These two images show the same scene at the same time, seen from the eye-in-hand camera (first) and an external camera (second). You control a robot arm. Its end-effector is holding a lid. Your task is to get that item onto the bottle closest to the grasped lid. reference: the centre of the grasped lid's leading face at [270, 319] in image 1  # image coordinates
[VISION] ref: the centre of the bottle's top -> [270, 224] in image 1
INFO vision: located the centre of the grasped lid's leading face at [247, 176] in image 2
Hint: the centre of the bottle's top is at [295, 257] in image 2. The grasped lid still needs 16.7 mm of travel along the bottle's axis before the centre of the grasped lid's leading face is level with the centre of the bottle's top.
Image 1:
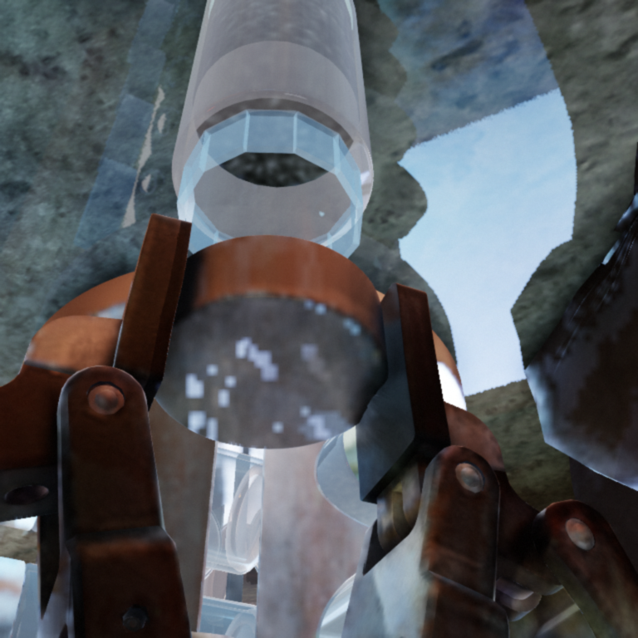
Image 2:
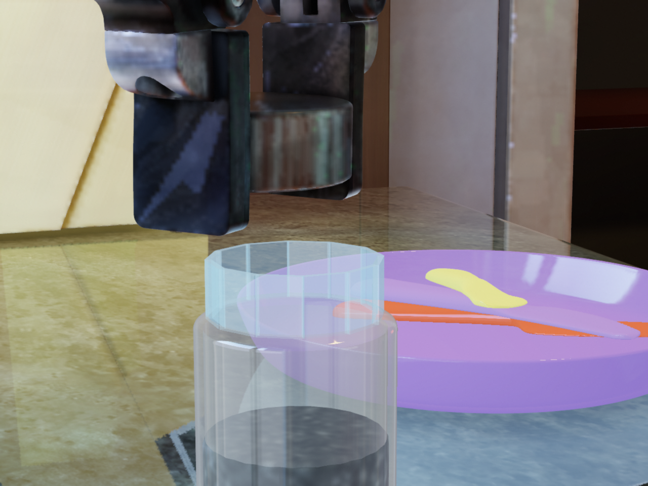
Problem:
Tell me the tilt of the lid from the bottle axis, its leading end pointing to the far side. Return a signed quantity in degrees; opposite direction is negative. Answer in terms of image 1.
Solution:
1

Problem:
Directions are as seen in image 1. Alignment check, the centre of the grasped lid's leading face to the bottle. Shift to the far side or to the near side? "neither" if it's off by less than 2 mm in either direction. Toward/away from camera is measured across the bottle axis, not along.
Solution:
near side

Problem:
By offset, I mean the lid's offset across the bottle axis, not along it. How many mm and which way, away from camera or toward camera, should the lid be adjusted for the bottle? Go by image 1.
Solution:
9.8 mm toward the camera.

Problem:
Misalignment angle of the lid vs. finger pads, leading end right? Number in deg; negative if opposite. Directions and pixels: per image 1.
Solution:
0

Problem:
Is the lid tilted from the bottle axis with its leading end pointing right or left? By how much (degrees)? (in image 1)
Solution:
0°
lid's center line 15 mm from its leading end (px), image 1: [267, 380]
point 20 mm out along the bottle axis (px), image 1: [267, 295]
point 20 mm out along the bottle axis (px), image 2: [294, 161]
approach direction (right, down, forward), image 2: [0.00, 0.98, 0.19]
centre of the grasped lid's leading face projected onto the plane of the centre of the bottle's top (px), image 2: [248, 256]
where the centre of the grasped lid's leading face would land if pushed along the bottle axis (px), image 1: [273, 261]

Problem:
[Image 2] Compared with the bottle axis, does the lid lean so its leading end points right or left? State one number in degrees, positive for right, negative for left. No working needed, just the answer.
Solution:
-1

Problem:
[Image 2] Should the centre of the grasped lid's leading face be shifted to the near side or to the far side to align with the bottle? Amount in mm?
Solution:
near side, 1.5 mm

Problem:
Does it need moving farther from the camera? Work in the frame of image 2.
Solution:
No.
